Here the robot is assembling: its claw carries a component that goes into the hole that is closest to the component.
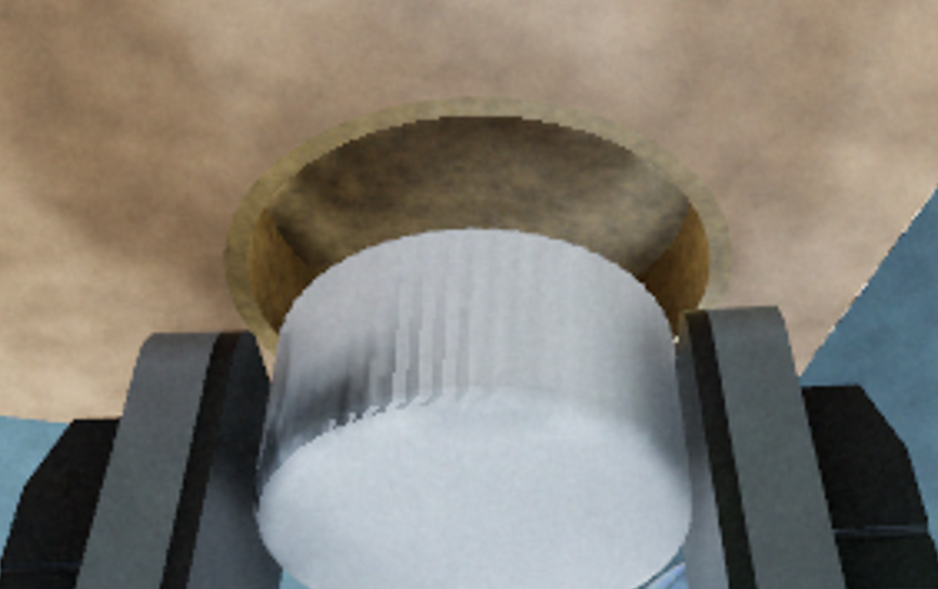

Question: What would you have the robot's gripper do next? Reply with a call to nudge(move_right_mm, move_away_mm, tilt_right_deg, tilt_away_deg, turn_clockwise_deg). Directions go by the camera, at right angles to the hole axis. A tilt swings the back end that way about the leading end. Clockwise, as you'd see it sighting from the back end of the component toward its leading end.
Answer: nudge(0.3, -3.7, 0, 2, 0)
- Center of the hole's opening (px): (480, 281)
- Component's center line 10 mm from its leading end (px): (475, 458)
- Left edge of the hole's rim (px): (249, 281)
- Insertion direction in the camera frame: [-0.03, -0.68, 0.73]
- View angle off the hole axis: 52°
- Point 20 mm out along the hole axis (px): (480, 507)
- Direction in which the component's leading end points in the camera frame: [-0.02, -0.66, 0.75]
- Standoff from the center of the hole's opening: 4 mm
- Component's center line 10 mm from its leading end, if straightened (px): (476, 460)
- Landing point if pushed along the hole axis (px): (477, 309)
